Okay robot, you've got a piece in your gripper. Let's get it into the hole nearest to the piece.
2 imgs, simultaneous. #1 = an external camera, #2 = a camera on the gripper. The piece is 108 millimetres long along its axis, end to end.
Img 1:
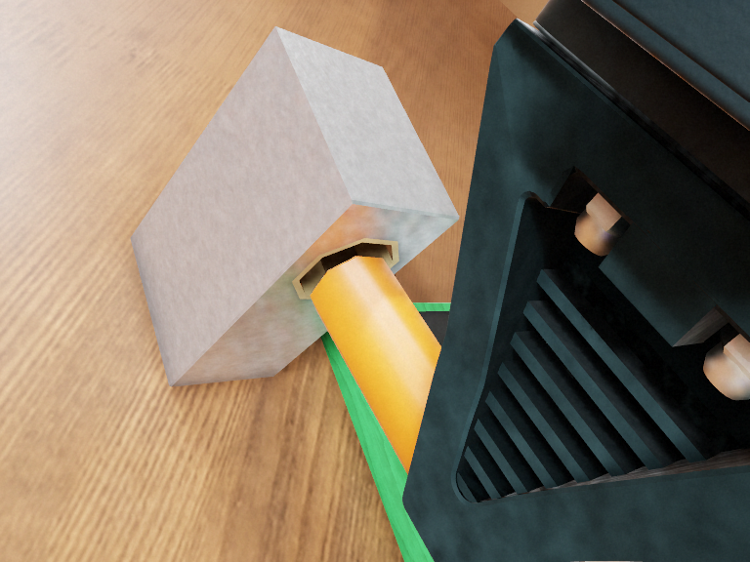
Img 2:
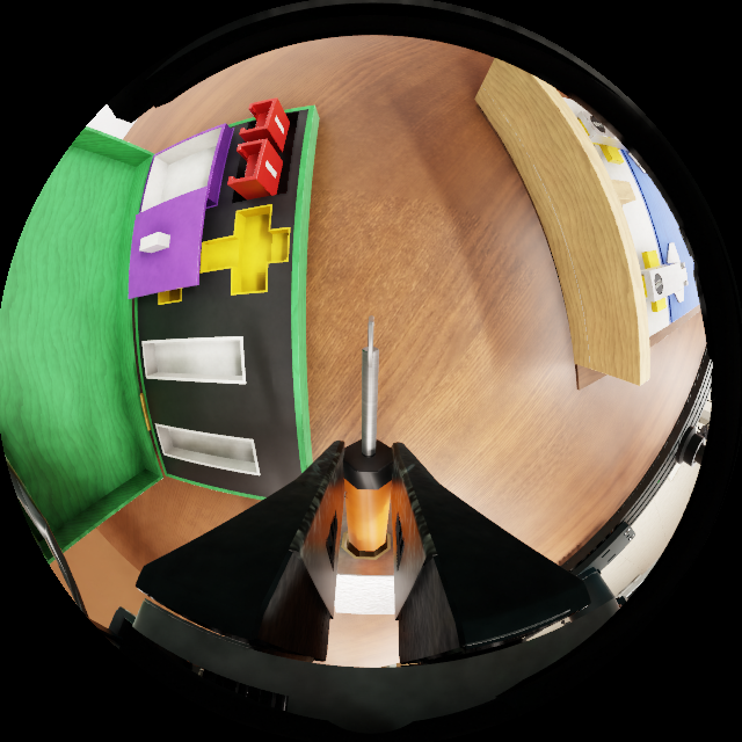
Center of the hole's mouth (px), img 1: (347, 270)
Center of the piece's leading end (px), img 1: (347, 281)
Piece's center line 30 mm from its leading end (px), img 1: (413, 391)
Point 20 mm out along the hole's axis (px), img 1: (380, 349)
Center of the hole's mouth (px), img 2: (366, 541)
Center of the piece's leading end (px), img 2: (367, 537)
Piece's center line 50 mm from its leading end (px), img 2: (368, 472)
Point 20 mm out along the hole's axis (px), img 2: (366, 515)
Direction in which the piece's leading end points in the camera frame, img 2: [-0.02, 0.92, 0.39]
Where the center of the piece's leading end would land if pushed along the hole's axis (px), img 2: (367, 539)
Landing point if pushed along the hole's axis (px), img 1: (343, 273)
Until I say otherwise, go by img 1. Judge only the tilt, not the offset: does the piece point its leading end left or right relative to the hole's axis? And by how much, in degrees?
Left, 8°
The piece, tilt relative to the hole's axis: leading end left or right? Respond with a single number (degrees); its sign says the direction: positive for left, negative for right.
8
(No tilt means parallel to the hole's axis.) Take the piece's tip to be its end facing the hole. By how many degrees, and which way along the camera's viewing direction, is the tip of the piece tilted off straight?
8° away from the camera
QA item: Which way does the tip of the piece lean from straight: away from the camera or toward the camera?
The tip leans 8° away from the camera.
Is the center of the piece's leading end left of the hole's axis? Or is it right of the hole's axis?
Left
